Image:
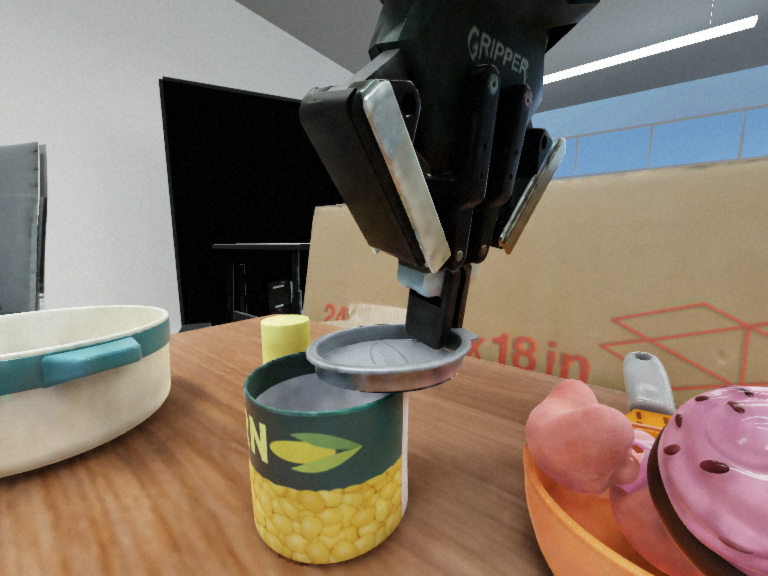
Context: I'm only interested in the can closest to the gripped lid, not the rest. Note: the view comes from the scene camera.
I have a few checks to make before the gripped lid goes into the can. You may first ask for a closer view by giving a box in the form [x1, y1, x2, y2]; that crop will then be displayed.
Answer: [180, 156, 600, 576]
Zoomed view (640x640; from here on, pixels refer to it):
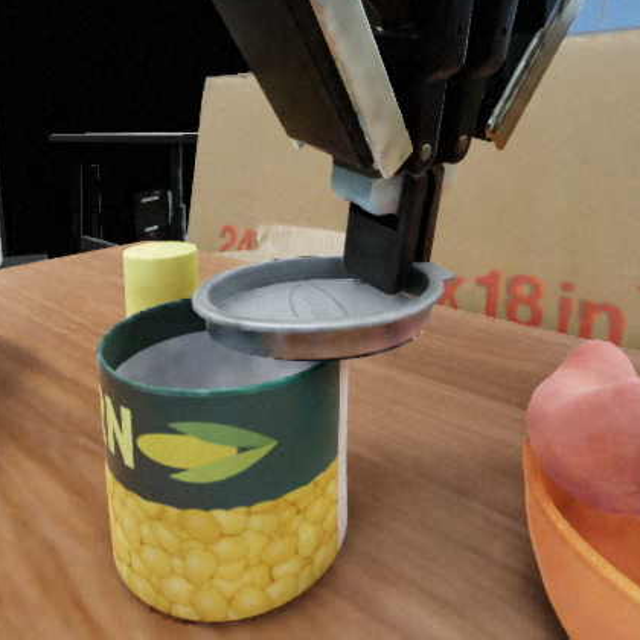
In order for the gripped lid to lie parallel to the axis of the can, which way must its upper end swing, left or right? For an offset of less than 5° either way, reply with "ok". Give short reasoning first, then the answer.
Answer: Lower end at (318, 315)
10 mm back along its center line: (317, 279)
If it were straight, that would be at (318, 279)
The difference has a component of 1.0 px left
At about 3.68 px/mm, that's 1.0 / 3.68 = 0.3 mm
Its upper end leans asin(0.3 / 10) = 2° that way, so its lower end points right
Answer: ok
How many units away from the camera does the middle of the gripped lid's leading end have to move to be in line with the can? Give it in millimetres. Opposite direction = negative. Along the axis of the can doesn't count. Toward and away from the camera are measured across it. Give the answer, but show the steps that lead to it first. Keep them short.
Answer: Lower end at (318, 315), can at (227, 330)
Gap along the axis ≈ 3.1 mm
Pushed straight in, it lands at (318, 326)
Its miss has a component of 1.7 px farther from the camera
Scale that way ≈ 1.44 px/mm
Offset = 1.7 / 1.44 = 1.2 mm
Answer: -1.2
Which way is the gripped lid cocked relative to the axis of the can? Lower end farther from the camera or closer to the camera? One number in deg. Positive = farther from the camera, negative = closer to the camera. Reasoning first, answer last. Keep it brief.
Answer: If it were straight, the gripped lid would be seen about 69° from end-on
It's seen about 70° from end-on
Its upper end leans 70 - 69 = 1° farther from the camera, so its lower end points closer to the camera
Answer: -1
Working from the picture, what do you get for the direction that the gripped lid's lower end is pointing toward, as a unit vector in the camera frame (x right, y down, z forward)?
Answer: [0.03, 0.99, 0.13]
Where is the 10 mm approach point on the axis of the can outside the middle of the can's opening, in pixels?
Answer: (226, 294)
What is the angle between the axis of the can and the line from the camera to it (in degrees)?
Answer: 68
